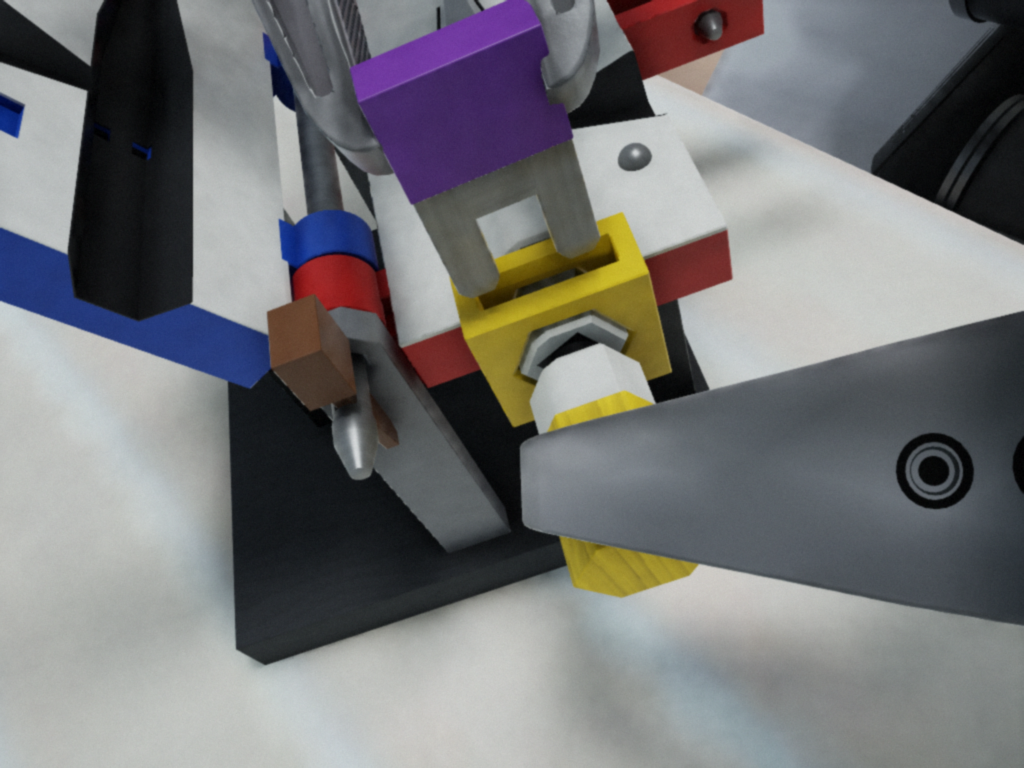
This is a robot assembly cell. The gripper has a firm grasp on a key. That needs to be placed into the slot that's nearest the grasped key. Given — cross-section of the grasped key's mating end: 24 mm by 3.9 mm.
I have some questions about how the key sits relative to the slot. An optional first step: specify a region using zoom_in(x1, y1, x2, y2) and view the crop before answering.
zoom_in(290, 0, 810, 520)
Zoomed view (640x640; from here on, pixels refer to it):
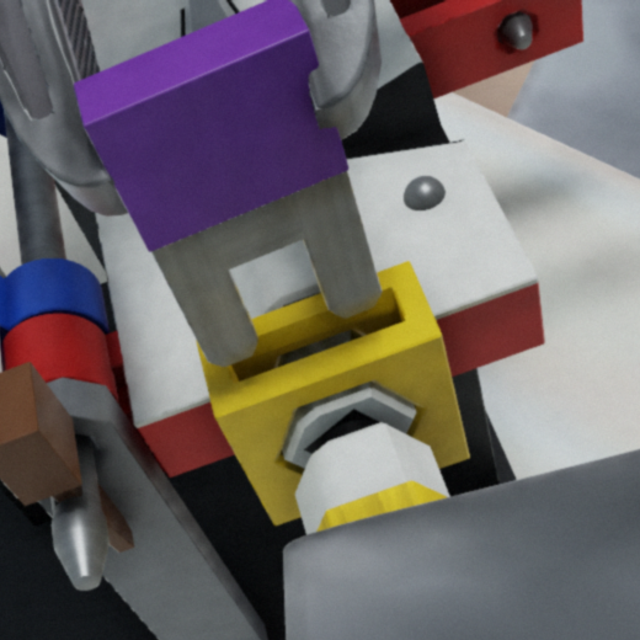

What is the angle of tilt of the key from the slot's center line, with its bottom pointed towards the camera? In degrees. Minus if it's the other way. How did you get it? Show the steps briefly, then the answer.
If it were straight, the key would be seen about 43° from end-on
It's seen about 44° from end-on
Its top leans 44 - 43 = 1° away from the camera, so its bottom points towards the camera
=> +1

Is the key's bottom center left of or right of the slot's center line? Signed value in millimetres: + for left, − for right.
+1.9

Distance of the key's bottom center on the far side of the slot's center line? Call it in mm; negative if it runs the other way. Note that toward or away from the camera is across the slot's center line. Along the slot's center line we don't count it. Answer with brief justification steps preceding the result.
Bottom at (297, 333), slot at (313, 335)
Gap along the axis ≈ 5.0 mm
Pushed straight in, it lands at (306, 356)
Its miss has a component of 17.8 px towards the camera
Scale that way ≈ 5.5 px/mm
Offset = 17.8 / 5.5 = 3.2 mm
=> -3.2

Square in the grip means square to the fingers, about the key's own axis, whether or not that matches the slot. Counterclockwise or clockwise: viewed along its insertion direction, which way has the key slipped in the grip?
It has slipped counterclockwise in the grip.

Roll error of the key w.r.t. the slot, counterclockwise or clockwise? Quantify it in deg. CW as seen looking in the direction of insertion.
Counterclockwise, 2°

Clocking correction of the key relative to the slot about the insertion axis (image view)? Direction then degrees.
CW 2 deg
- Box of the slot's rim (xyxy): [223, 287, 405, 383]
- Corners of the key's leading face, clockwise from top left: (215, 358), (374, 294), (380, 307), (219, 372)
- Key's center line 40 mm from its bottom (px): (195, 77)
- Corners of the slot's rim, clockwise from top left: (223, 349), (392, 287), (405, 320), (232, 383)
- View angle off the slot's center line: 42°
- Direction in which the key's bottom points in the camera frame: [0.28, 0.55, 0.79]
